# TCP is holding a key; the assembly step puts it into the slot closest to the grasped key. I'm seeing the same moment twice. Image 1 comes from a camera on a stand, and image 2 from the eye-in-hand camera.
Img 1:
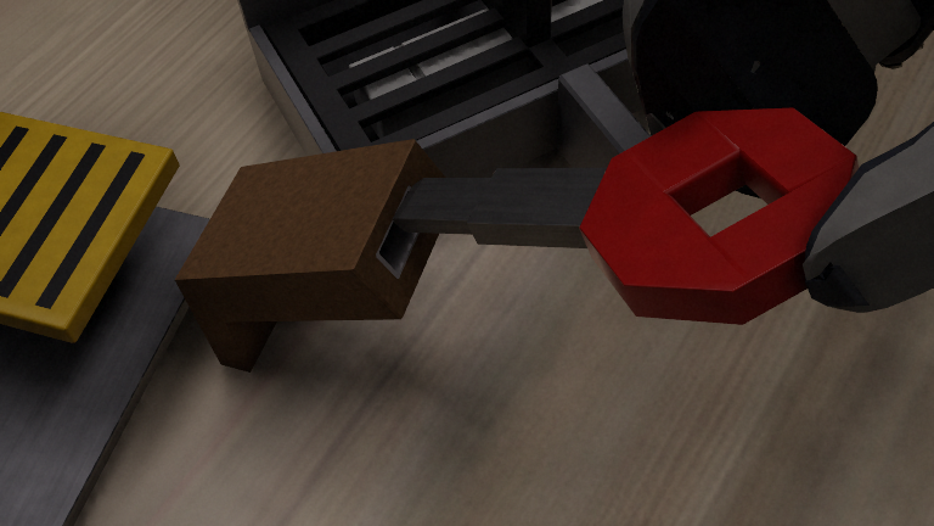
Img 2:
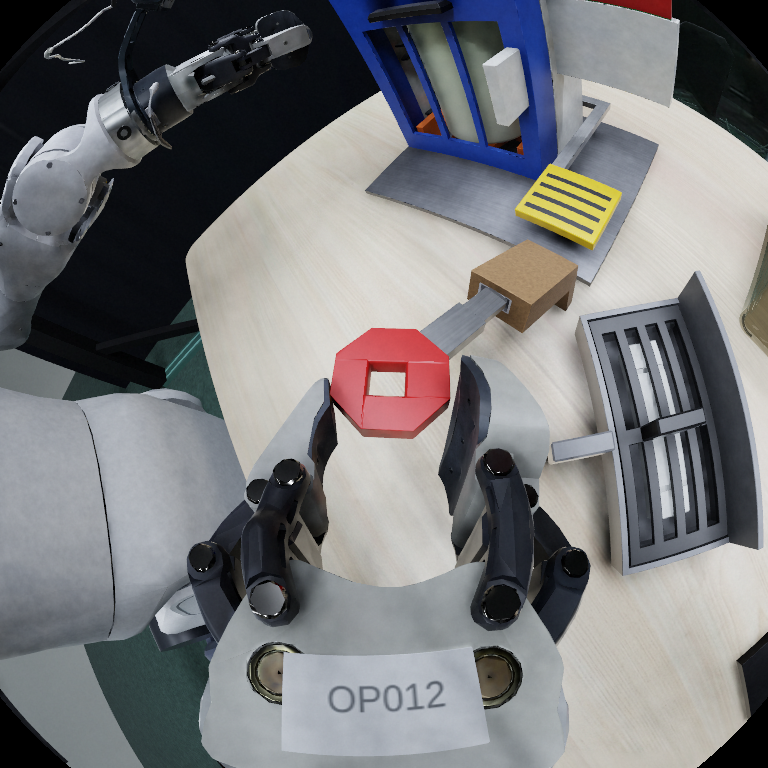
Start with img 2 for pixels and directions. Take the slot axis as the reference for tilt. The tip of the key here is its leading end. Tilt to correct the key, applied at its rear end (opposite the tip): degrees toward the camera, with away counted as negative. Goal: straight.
7°
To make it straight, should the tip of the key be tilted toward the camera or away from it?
The tip should be tilted 7° away from the camera.
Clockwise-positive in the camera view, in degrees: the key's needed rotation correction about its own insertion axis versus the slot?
-7°
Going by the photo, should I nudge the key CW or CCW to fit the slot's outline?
Nudge it 7° CCW.
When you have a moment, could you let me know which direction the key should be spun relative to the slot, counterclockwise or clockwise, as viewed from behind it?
Counterclockwise
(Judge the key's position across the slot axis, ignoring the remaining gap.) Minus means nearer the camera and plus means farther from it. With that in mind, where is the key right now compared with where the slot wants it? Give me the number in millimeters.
-5.6 mm
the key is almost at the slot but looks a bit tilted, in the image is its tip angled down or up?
its tip is angled up.
